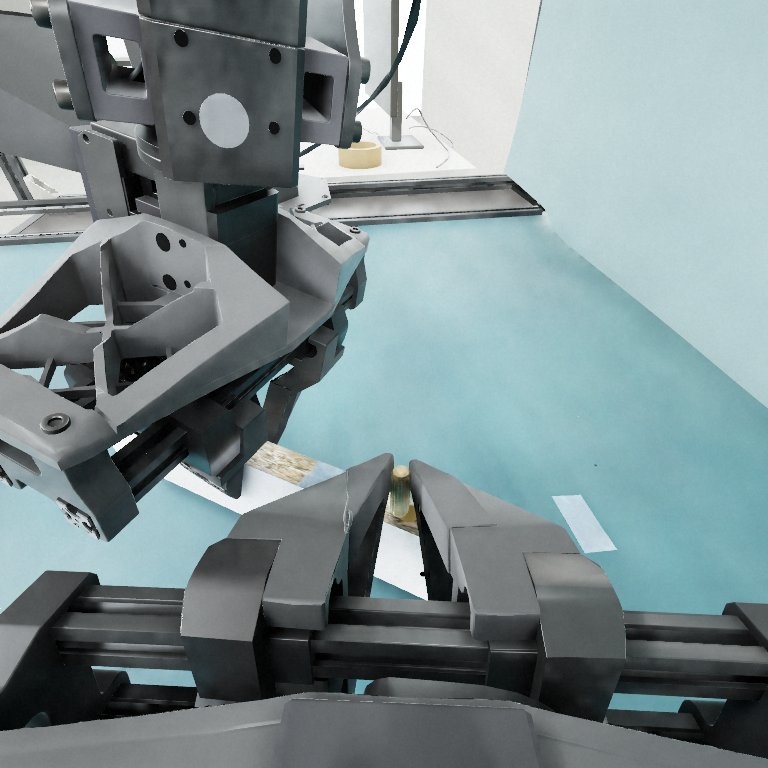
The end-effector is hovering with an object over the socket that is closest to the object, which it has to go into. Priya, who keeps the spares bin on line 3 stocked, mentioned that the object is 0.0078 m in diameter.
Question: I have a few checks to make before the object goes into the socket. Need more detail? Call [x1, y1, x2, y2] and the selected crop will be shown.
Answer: [340, 450, 440, 550]
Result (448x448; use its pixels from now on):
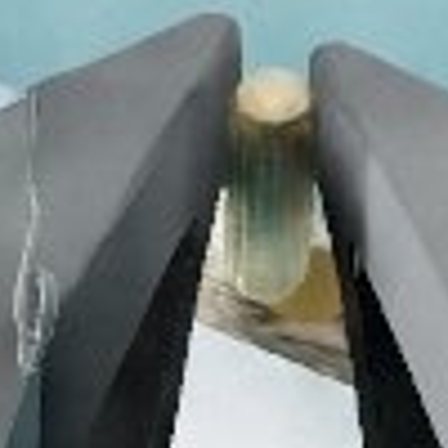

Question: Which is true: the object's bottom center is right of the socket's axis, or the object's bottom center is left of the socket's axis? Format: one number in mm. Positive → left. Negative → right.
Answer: 3.8

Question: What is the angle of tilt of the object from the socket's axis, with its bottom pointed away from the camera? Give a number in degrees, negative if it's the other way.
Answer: -3

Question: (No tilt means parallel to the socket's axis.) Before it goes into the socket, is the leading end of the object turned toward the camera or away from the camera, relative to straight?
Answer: toward

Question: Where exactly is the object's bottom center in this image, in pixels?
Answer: (265, 274)

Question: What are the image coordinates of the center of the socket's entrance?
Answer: (307, 284)

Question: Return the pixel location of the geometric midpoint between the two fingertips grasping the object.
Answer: (274, 75)

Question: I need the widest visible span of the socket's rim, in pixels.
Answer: 89

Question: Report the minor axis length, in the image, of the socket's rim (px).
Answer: 77

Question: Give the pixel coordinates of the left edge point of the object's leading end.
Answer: (226, 271)

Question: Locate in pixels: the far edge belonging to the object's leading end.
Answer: (268, 241)

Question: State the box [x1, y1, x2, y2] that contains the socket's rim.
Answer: [262, 246, 351, 324]

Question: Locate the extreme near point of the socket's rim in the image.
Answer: (305, 324)

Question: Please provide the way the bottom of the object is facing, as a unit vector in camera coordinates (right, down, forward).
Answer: [-0.01, 0.79, 0.61]

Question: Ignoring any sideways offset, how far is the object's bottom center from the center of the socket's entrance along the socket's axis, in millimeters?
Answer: 1.2 mm

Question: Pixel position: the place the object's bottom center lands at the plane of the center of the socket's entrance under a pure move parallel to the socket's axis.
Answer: (265, 282)
